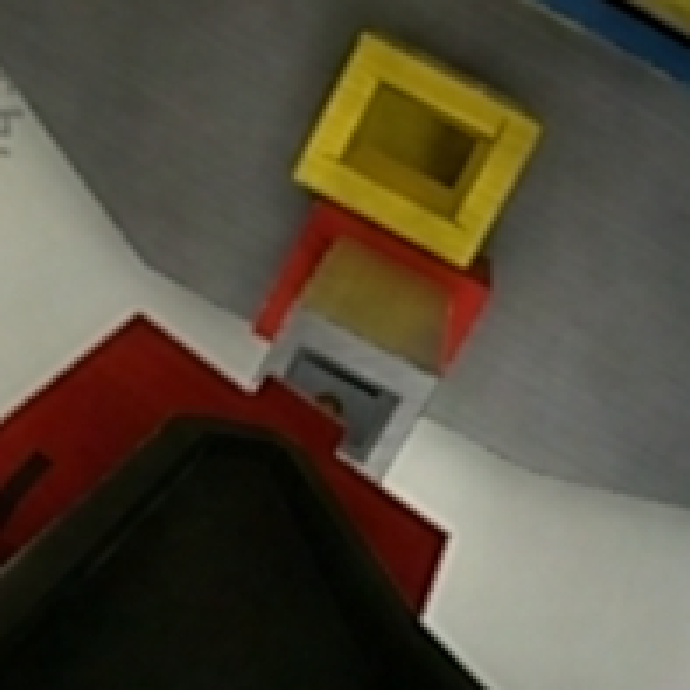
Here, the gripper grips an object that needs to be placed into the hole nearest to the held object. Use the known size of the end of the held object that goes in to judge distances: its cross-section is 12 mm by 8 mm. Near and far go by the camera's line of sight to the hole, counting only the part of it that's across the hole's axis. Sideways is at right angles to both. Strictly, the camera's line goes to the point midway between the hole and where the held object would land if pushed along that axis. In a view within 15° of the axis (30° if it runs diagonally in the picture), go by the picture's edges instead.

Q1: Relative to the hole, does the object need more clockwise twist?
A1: No.
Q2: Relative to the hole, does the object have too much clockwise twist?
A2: Yes.
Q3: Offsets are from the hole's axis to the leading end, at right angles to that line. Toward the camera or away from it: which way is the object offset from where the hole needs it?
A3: Toward
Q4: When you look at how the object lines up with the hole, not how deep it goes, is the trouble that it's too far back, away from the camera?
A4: No
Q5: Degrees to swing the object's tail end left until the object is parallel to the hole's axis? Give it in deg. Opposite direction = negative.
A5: -5
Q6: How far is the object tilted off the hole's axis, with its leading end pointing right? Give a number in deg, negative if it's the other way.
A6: 5
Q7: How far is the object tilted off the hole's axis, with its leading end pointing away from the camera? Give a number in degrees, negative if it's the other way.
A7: -7
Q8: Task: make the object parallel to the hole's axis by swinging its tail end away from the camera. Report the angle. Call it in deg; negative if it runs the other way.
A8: -7
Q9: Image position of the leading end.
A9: [302, 409]
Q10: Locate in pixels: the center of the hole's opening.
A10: [332, 405]
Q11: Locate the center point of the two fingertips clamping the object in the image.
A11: [71, 520]
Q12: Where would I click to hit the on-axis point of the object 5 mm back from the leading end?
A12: [289, 426]
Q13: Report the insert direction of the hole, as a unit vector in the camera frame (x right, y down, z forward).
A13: [0.20, -0.22, 0.96]
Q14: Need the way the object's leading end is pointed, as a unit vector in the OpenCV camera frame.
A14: [0.31, -0.28, 0.91]
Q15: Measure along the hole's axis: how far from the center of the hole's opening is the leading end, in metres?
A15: 0.0112 m
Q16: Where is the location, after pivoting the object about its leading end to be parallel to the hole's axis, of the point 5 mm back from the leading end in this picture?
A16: [294, 424]
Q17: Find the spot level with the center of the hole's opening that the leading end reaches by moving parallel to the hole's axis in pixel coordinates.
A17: [316, 378]
